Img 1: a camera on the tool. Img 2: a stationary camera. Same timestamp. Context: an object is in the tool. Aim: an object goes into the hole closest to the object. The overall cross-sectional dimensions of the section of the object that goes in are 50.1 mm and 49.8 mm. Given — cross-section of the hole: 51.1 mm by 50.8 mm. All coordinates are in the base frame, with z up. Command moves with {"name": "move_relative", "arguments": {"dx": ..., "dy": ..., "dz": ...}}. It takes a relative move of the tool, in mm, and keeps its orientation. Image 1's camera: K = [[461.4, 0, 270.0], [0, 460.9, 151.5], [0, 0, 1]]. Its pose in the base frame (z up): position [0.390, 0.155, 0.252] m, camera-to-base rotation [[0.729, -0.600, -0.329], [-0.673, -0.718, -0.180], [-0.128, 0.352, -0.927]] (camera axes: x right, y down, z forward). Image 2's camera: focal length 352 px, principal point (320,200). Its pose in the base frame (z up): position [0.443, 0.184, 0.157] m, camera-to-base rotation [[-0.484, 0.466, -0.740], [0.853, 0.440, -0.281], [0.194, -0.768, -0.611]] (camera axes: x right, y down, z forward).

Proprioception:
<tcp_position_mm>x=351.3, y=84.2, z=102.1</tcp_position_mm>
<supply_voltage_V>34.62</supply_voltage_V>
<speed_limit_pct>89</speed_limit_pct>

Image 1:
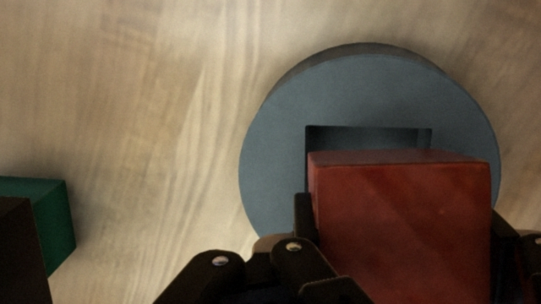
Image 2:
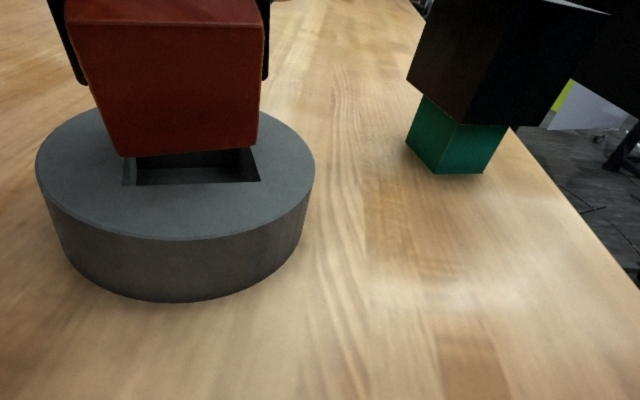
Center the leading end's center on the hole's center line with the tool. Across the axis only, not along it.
{"name": "move_relative", "arguments": {"dx": 1.4, "dy": 4.7, "dz": 0.0}}
